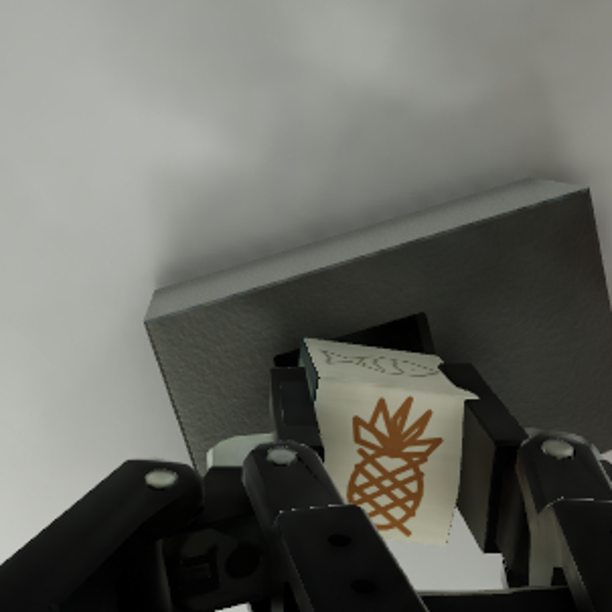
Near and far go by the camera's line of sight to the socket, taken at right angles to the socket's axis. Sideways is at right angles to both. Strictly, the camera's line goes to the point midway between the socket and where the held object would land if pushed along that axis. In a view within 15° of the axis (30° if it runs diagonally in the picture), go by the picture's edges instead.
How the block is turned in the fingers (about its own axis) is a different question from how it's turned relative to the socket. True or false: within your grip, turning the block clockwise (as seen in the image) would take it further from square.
True
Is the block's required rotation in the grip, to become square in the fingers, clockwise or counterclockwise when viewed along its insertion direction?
Counterclockwise
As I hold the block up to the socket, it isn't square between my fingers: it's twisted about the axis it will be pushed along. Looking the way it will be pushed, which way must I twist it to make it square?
Counterclockwise
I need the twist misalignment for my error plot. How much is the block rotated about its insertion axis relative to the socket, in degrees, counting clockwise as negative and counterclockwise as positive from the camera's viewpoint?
-25°
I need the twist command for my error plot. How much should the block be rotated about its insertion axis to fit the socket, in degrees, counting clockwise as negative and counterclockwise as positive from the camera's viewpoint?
25°
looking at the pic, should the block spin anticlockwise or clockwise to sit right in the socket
anticlockwise
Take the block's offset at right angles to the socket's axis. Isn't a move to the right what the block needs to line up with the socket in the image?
Yes
